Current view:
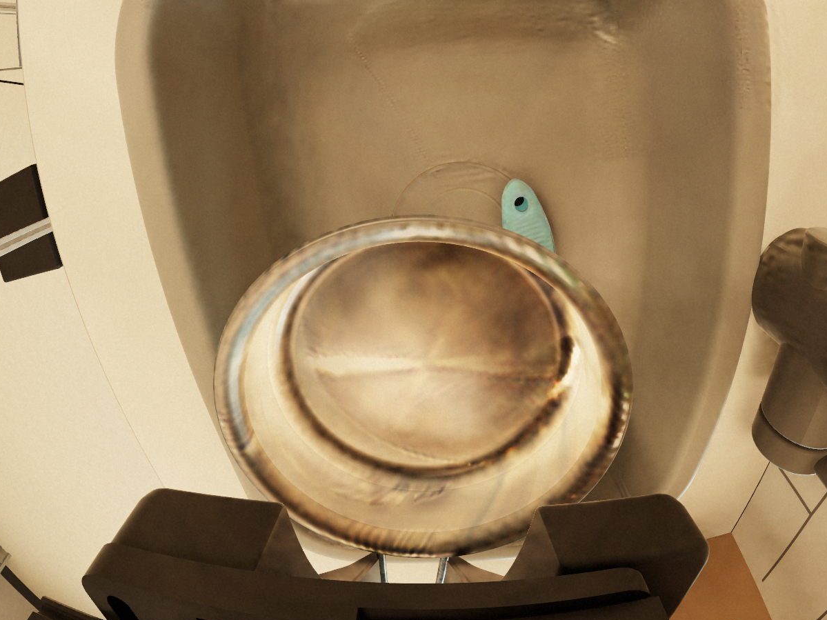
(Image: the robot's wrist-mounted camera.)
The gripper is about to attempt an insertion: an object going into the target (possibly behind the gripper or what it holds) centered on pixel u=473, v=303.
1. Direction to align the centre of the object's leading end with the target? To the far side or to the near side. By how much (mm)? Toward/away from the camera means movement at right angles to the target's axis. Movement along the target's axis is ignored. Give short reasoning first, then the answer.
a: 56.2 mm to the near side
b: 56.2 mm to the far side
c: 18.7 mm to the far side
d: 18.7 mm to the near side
Leading end at [423, 366], target at [473, 303]
Gap along the axis ≈ 0.6 mm
Pushed straight in, it lands at [423, 365]
Its miss has a component of 60.7 px to the far side
Scale that way ≈ 3.24 px/mm
Offset = 60.7 / 3.24 = 18.7 mm
=> d

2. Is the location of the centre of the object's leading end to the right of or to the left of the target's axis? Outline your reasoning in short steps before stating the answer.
Leading end at [423, 366], target at [473, 303]
Gap along the axis ≈ 0.6 mm
Pushed straight in, it lands at [423, 365]
Its miss has a component of 51.9 px left
Scale that way ≈ 3.67 px/mm
Offset = 51.9 / 3.67 = 14.1 mm
=> Left

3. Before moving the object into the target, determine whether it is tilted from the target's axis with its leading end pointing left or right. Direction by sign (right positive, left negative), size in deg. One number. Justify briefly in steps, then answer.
Leading end at [423, 366]
30 mm back along its center line: [417, 436]
If it were straight, that would be at [419, 437]
The difference has a component of 1.5 px left
At about 4.43 px/mm, that's 1.5 / 4.43 = 0.3 mm
Its tail end leans asin(0.3 / 30) = 1° that way, so its leading end points right
=> +1

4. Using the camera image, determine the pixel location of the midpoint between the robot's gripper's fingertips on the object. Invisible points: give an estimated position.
[410, 559]

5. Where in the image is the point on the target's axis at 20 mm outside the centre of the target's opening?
[479, 340]

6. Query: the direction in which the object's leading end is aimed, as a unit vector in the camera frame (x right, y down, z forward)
[0.07, -0.46, 0.89]

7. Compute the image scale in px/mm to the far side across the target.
3.5

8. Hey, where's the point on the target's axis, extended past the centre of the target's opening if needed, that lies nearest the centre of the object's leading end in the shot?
[473, 304]
